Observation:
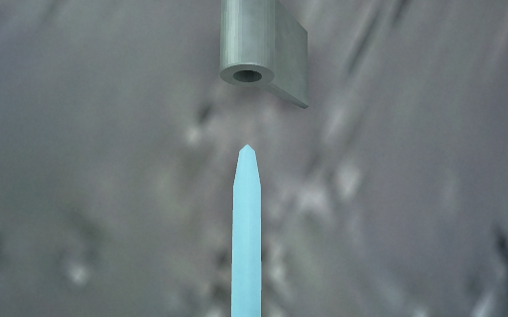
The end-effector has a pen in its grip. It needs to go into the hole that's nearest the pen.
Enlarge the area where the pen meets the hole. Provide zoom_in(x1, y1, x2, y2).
zoom_in(130, 57, 390, 317)
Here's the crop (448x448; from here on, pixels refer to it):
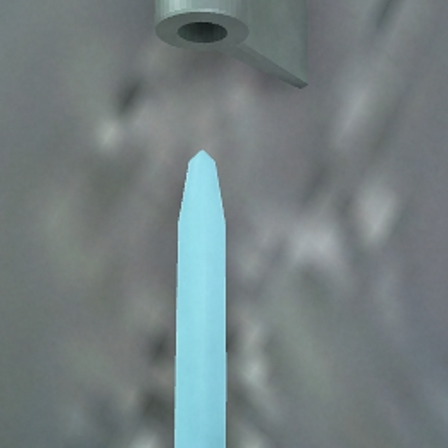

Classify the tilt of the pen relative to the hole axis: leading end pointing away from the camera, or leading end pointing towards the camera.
Towards

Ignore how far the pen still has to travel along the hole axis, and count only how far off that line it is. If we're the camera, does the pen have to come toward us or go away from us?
toward us

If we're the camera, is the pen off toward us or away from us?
away from us

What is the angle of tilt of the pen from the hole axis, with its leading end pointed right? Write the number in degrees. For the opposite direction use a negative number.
-0.4

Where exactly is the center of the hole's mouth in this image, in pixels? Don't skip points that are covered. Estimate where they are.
(202, 32)

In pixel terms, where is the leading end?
(202, 149)

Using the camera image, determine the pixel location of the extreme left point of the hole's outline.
(176, 32)

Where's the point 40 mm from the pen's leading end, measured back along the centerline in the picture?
(200, 384)

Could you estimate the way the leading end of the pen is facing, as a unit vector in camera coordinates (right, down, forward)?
[0.01, -1.00, 0.07]

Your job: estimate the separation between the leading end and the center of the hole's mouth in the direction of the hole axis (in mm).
19.8 mm

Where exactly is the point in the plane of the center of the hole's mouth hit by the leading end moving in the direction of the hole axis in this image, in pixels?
(203, 41)
